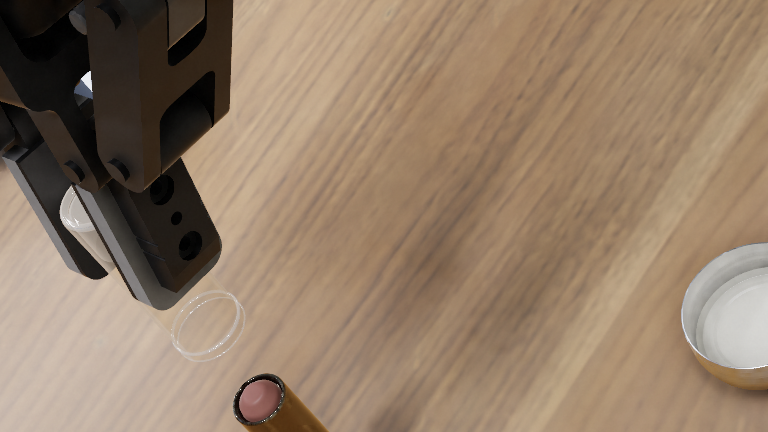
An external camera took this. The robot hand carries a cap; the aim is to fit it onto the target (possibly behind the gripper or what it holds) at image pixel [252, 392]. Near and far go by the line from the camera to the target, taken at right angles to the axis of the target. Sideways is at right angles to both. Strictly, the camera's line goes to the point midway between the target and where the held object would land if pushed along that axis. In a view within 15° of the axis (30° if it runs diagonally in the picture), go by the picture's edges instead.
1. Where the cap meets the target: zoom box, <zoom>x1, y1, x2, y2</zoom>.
<zoom>120, 232, 320, 432</zoom>
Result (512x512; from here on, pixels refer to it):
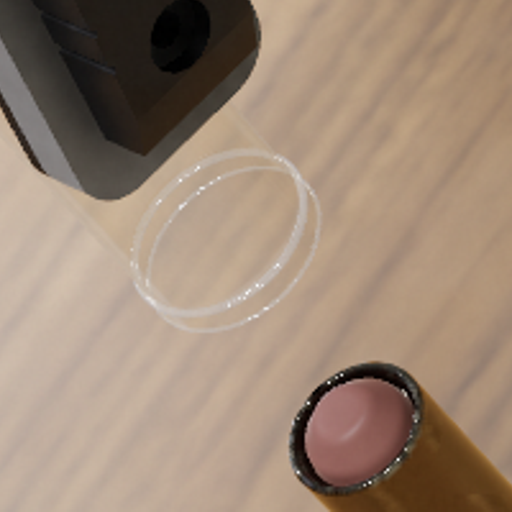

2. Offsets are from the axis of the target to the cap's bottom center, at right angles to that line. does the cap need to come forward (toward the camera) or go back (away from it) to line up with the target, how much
back, 6.2 mm

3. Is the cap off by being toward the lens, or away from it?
Toward the lens, 6.2 mm.

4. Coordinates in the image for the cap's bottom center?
(234, 249)

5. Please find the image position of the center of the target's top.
(339, 411)

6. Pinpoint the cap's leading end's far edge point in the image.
(187, 200)

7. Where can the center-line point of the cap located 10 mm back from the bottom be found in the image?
(181, 189)

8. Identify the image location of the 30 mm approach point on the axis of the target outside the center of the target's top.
(188, 251)

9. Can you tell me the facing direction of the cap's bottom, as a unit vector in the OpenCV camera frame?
[0.41, 0.58, 0.70]

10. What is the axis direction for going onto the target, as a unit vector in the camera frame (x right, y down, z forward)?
[0.41, 0.57, 0.71]

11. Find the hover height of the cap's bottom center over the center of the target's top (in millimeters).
32.1

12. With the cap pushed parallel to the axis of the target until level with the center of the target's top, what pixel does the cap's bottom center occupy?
(395, 422)

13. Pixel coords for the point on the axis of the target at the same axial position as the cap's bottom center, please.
(176, 239)
